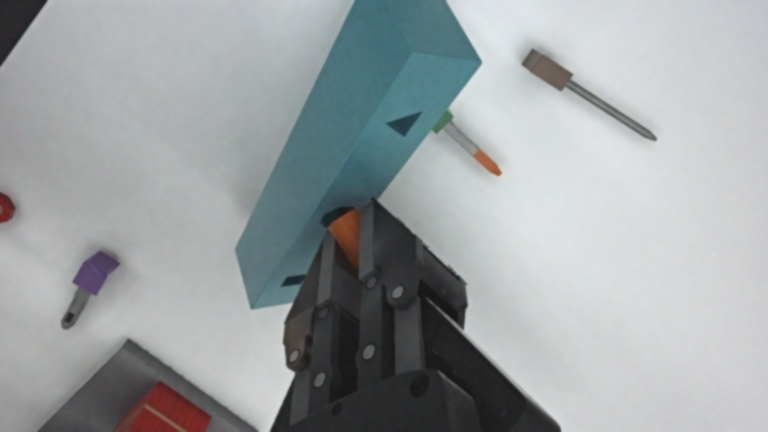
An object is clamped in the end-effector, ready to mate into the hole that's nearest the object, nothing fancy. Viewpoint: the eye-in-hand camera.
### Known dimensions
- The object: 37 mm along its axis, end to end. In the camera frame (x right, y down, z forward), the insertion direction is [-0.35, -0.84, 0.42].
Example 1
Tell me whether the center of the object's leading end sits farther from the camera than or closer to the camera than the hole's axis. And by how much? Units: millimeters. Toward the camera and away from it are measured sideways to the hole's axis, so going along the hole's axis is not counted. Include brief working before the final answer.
Leading end at [343, 217], hole at [338, 217]
Gap along the axis ≈ 4.0 mm
Pushed straight in, it lands at [339, 208]
Its miss has a component of 8.0 px closer to the camera
Scale that way ≈ 1.22 px/mm
Offset = 8.0 / 1.22 = 6.6 mm
Final answer: closer, 6.6 mm

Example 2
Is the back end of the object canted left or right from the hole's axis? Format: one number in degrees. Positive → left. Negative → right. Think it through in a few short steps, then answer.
Leading end at [343, 217]
10 mm back along its center line: [357, 240]
If it were straight, that would be at [352, 241]
The difference has a component of 5.7 px right
At about 2.8 px/mm, that's 5.7 / 2.8 = 2.0 mm
Its back end leans asin(2.0 / 10) = 12° that way, so its leading end points left
Final answer: -12

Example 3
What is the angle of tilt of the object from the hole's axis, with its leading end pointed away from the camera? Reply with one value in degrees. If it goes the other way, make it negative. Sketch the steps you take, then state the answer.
If it were straight, the object would be seen about 64° from end-on
It's seen about 83° from end-on
Its back end leans 83 - 64 = 19° farther from the camera, so its leading end points closer to the camera
Final answer: -19

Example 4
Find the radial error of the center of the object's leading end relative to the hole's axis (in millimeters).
6.7 mm
